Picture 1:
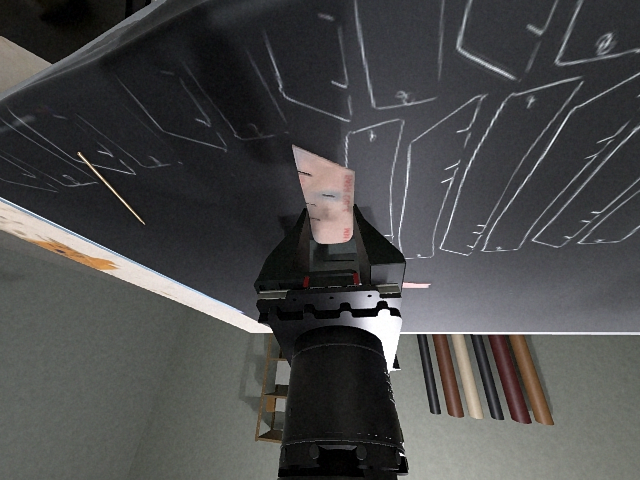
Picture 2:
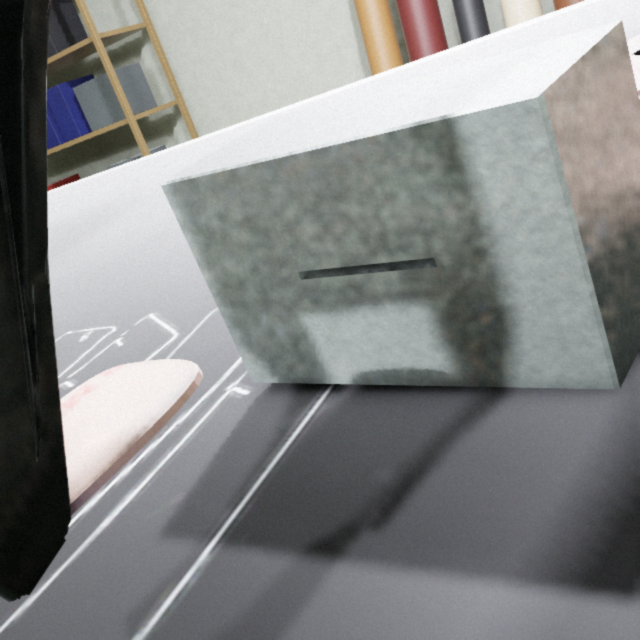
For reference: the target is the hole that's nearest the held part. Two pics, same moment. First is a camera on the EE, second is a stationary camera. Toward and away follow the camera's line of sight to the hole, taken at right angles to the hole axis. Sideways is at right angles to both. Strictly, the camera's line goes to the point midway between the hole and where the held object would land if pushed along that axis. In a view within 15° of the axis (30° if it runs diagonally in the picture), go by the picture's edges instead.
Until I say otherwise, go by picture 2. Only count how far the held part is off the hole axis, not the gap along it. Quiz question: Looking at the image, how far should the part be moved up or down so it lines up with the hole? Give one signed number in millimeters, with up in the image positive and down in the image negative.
-14 mm

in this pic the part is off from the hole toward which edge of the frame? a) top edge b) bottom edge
a

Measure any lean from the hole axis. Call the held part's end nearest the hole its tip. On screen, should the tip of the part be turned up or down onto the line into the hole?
down

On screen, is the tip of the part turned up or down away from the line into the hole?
up

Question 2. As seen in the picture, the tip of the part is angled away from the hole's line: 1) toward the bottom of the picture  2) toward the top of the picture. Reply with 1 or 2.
2

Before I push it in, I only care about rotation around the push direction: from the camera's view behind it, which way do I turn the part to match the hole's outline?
Clockwise
